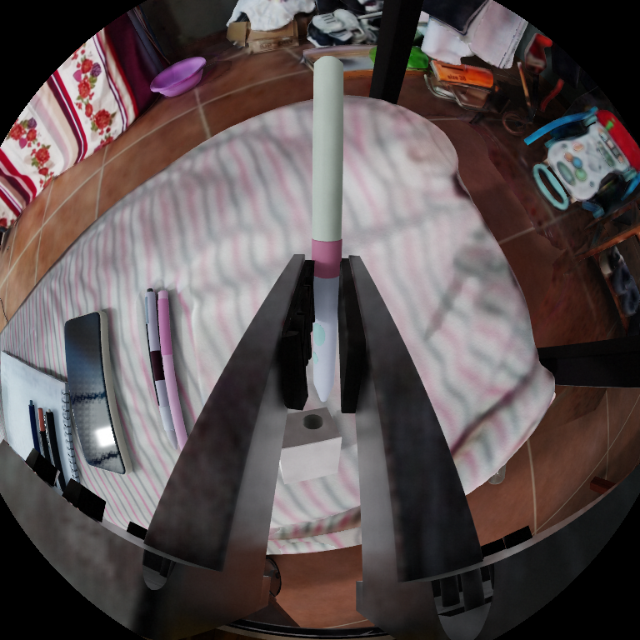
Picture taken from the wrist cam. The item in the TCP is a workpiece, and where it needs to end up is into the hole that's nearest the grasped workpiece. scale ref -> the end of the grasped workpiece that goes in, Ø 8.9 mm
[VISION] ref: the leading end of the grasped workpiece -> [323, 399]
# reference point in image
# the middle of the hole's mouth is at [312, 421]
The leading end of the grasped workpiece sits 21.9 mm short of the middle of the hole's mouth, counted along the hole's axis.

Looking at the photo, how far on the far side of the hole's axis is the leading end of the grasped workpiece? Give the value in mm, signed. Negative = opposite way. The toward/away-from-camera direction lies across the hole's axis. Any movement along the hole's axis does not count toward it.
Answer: -6.1

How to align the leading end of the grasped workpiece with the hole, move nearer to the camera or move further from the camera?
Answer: Further

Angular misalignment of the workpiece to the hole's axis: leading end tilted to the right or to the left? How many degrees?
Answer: 1° right

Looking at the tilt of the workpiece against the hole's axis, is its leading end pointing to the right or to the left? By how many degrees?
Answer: 1° right

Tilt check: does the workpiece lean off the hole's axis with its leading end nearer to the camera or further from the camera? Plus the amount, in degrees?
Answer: 9° further

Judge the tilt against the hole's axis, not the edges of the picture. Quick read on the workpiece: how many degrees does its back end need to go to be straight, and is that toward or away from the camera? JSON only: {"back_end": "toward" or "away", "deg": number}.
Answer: {"back_end": "away", "deg": 9}

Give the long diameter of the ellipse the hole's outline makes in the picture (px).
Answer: 21

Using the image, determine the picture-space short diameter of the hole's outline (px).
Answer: 15

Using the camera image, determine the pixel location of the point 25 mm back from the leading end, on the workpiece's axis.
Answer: [324, 359]

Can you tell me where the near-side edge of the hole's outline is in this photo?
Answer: [312, 429]

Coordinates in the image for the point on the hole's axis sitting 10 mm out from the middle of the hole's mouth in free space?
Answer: [313, 408]

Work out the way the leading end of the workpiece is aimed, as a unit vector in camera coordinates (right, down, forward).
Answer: [-0.01, 0.85, 0.53]

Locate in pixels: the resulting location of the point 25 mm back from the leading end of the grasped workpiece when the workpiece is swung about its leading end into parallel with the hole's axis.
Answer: [325, 354]

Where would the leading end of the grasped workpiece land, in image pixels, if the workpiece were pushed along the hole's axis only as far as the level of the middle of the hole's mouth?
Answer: [322, 430]
